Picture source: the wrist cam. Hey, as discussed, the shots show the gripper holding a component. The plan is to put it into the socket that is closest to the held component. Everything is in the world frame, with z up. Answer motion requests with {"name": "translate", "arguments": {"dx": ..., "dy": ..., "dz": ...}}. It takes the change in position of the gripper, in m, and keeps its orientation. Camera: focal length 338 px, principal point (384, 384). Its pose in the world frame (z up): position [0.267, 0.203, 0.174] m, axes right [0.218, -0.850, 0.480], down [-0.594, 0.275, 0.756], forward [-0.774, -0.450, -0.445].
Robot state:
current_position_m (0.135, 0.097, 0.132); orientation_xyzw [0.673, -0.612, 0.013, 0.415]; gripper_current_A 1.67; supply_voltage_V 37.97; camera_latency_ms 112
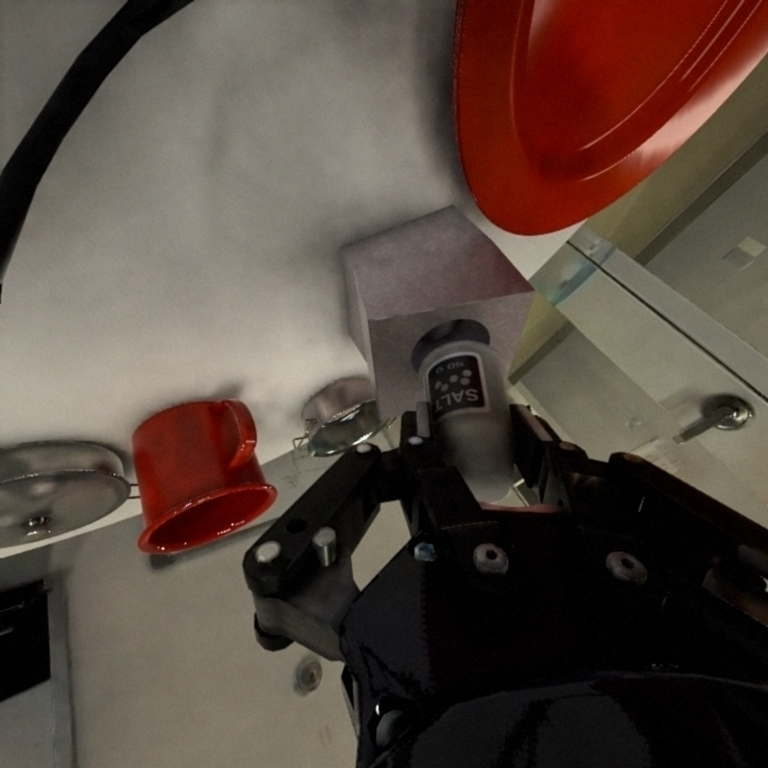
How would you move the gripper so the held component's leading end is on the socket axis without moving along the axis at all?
{"name": "translate", "arguments": {"dx": 0.000, "dy": 0.000, "dz": 0.000}}
